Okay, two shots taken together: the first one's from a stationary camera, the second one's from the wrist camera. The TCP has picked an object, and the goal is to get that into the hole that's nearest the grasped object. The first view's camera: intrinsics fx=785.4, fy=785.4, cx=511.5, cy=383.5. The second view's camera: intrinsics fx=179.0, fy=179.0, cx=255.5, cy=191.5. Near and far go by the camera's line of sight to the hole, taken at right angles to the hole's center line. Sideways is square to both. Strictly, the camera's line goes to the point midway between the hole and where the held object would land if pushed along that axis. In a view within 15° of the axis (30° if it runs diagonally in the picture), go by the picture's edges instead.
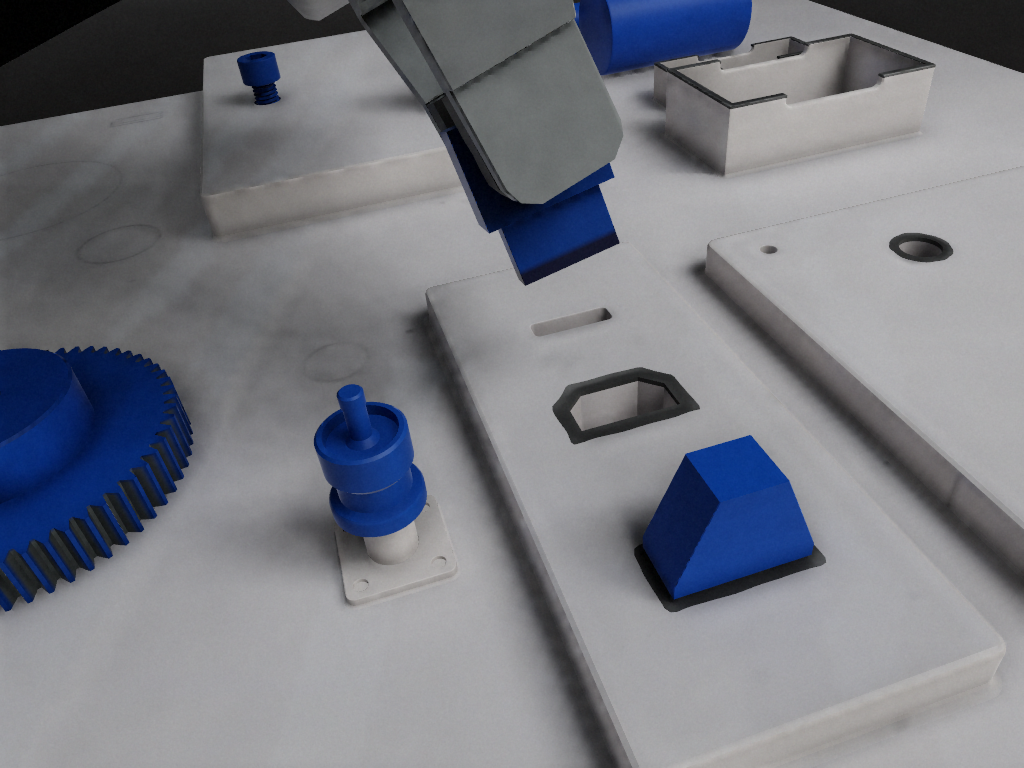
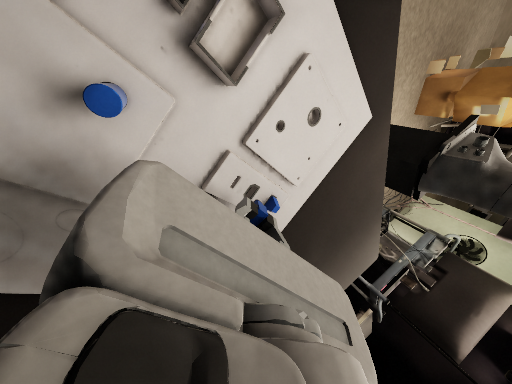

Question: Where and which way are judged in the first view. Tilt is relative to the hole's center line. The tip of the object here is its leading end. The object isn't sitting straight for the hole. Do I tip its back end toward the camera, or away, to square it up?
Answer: Toward
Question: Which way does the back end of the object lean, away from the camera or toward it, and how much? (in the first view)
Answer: Away from the camera, 15 degrees.
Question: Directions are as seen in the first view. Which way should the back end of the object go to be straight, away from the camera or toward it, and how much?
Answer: Toward the camera, 15 degrees.
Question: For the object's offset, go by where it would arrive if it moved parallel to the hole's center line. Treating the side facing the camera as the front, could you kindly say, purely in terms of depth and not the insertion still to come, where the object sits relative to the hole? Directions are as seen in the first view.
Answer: Behind it
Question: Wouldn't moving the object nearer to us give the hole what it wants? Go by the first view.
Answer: Yes
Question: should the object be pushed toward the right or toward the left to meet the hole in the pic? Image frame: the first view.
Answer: toward the right
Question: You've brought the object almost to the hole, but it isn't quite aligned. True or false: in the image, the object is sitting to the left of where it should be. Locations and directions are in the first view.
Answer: True
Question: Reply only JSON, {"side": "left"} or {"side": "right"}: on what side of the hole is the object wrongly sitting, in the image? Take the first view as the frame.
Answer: {"side": "left"}
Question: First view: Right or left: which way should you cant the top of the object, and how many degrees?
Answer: Right, 19 degrees
